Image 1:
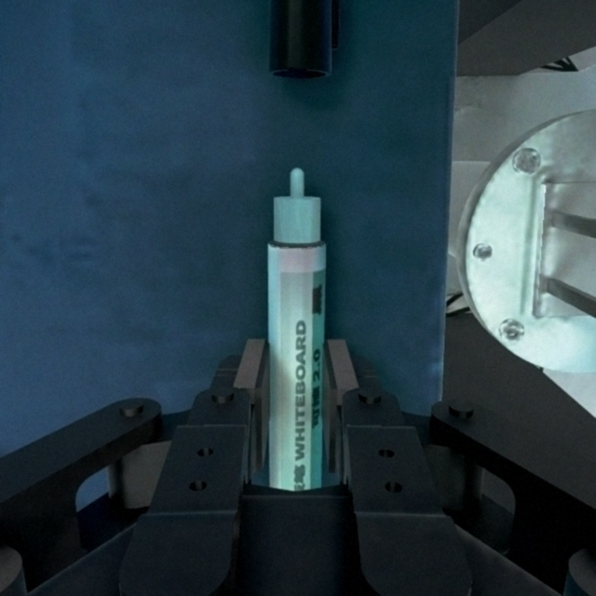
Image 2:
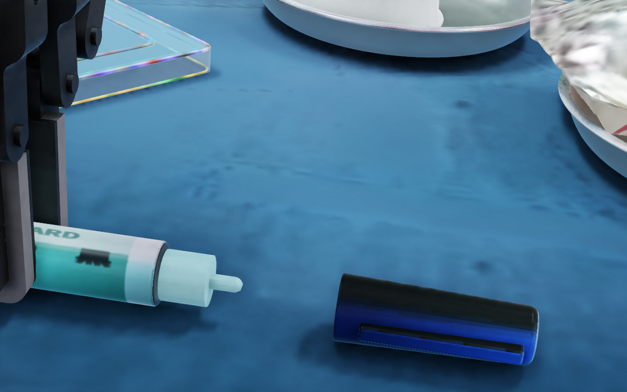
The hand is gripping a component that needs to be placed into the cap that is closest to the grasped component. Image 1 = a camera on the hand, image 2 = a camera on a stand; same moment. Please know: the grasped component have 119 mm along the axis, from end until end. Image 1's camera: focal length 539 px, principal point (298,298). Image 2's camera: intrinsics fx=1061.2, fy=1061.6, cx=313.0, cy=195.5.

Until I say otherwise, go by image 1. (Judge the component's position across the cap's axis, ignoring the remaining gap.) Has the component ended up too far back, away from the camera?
No
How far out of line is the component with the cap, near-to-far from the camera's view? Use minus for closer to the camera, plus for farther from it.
-1.5 mm
